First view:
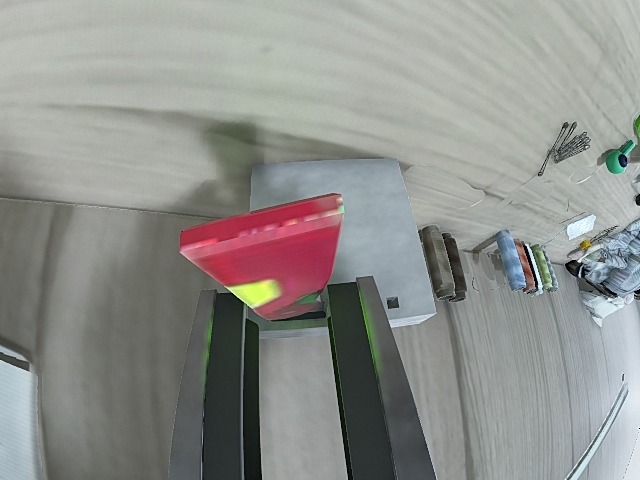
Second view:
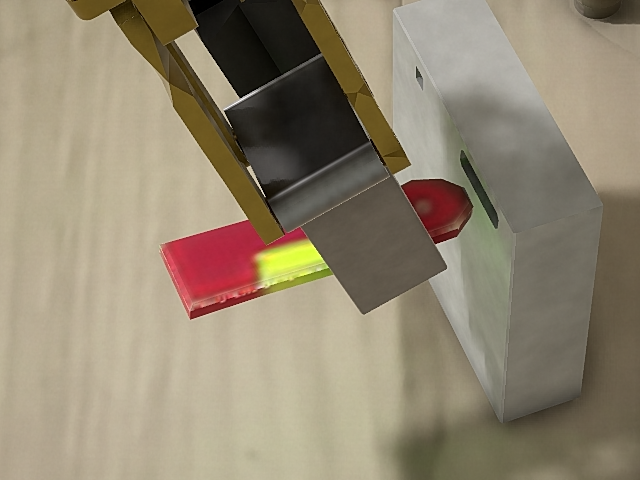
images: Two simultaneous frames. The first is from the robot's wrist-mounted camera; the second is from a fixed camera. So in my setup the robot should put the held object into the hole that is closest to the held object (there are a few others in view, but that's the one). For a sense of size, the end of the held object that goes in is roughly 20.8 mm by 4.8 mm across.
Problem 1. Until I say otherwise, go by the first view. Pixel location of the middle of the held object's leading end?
[292, 310]

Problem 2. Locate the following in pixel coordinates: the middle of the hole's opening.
[298, 311]

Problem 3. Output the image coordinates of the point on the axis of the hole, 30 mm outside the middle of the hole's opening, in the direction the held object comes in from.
[293, 288]

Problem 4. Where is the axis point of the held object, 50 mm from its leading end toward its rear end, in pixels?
[275, 270]

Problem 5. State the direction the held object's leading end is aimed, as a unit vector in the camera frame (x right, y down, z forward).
[-0.02, 0.39, 0.92]

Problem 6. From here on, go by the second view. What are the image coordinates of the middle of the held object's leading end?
[469, 199]

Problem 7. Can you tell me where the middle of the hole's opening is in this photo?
[479, 189]

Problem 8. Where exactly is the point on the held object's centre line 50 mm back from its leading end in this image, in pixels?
[264, 257]

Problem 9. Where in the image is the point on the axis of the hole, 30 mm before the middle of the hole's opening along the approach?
[357, 227]

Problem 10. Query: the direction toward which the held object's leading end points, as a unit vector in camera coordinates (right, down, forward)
[0.93, -0.26, 0.24]

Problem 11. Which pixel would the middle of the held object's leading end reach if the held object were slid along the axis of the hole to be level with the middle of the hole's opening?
[482, 195]

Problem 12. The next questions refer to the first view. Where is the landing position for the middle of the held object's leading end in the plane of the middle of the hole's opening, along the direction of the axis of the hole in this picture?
[293, 312]

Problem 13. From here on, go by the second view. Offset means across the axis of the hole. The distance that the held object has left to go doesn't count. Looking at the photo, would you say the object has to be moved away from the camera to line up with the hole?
Yes

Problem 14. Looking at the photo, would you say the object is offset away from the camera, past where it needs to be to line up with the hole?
No

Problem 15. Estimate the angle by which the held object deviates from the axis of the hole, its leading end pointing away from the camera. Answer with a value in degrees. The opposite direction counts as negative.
3

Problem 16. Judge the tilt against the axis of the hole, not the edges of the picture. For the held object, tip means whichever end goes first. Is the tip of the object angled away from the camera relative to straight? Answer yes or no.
yes

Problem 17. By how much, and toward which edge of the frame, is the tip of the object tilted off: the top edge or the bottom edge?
2° toward the bottom edge

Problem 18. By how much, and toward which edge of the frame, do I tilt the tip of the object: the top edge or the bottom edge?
2° toward the top edge

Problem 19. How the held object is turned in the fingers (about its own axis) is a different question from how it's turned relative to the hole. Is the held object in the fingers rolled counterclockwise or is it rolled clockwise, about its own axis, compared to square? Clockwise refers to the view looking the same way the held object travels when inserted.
Counterclockwise

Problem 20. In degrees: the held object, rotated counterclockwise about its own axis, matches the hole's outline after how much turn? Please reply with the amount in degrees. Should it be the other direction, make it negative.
-11

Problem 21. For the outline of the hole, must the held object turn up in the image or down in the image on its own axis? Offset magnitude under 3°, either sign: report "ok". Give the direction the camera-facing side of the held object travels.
Down

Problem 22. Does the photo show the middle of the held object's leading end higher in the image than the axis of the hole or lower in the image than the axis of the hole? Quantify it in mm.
Lower, 1.5 mm

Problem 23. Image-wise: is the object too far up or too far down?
Too far down

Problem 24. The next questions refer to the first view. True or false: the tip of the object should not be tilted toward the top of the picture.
True

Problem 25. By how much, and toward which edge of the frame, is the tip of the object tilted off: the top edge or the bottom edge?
3° toward the top edge
